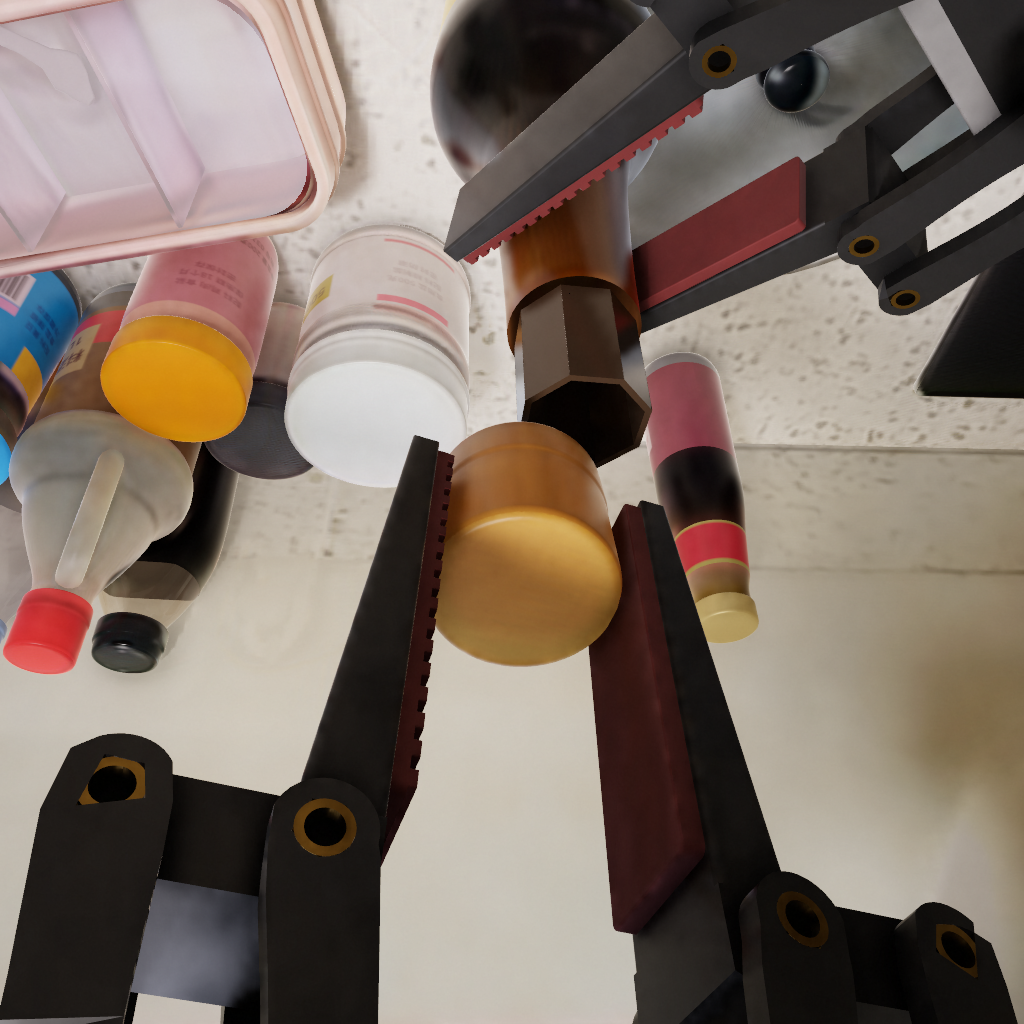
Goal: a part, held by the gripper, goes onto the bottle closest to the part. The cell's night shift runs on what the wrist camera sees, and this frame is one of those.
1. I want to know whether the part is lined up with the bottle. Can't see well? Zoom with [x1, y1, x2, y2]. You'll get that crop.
[260, 370, 680, 790]
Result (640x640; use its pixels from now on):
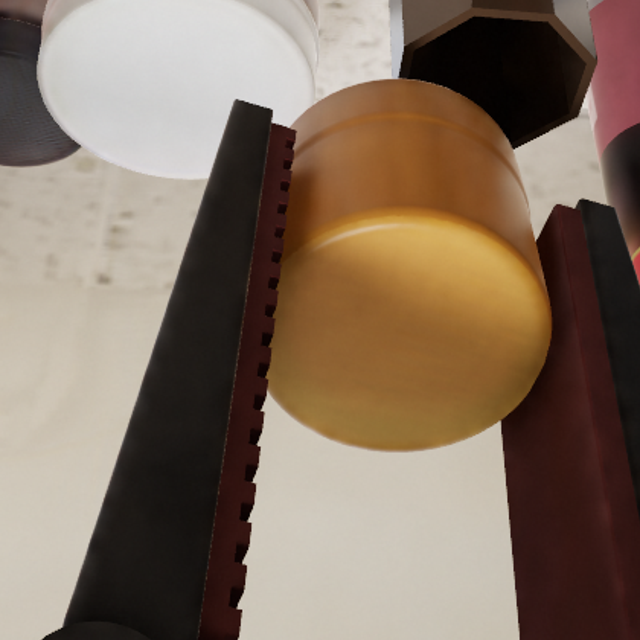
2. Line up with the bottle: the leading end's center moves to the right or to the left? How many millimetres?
Right, 14 mm
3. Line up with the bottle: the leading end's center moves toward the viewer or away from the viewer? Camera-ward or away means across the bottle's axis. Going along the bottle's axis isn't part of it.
Toward
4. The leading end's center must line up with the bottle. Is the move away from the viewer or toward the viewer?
Toward
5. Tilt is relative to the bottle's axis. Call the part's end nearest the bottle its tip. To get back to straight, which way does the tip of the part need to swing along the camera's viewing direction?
Toward the camera
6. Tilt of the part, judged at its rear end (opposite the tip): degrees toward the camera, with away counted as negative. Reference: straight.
19°
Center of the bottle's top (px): [493, 84]
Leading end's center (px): [393, 190]
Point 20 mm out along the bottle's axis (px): [504, 197]
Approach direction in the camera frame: [-0.02, -0.78, 0.62]
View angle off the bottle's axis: 46 degrees
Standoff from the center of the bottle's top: 16 mm
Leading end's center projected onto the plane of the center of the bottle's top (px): [390, 100]
